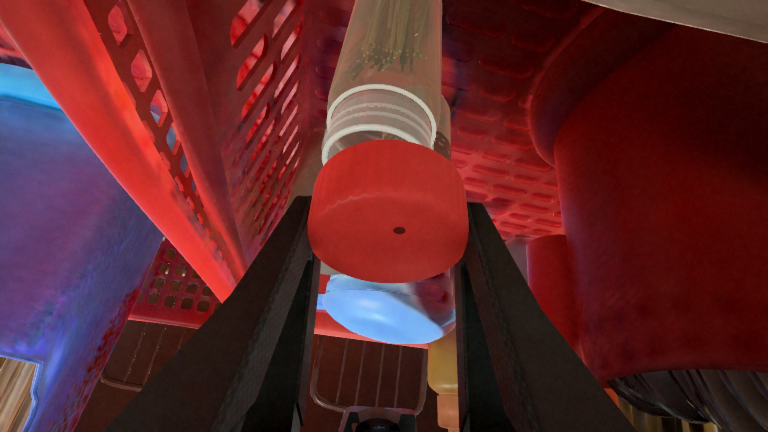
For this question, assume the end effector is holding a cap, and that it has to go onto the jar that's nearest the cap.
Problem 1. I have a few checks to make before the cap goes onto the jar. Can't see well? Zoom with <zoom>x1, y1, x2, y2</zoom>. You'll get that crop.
<zoom>270, 10, 530, 270</zoom>
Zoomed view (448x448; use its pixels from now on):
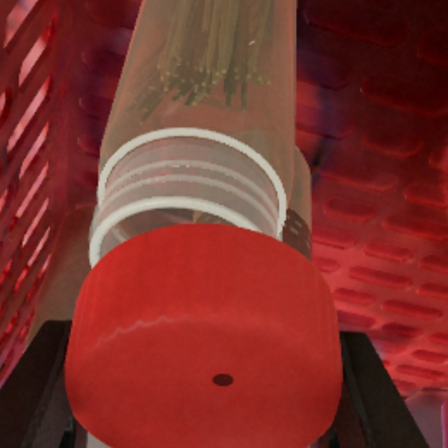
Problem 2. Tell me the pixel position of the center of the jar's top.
[182, 272]
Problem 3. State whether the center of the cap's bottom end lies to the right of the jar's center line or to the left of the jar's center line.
Right
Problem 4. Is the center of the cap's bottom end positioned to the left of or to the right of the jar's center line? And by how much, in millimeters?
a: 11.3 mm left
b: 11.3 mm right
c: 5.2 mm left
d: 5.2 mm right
d
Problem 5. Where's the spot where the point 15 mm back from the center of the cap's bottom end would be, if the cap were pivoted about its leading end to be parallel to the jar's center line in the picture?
[196, 405]
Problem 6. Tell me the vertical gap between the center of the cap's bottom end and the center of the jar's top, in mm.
12.7 mm
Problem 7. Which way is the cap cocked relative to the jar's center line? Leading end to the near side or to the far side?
Far side
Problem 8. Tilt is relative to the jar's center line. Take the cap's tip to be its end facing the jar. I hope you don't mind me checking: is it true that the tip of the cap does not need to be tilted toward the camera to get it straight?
No
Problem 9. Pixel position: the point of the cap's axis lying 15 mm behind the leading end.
[202, 399]
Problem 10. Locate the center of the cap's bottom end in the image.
[205, 325]
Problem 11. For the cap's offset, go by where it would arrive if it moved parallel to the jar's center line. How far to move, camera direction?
2.3 mm away from the camera.
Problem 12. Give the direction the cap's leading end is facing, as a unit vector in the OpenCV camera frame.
[0.04, -0.78, 0.63]
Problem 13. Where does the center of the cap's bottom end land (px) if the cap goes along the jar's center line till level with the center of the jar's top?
[211, 267]
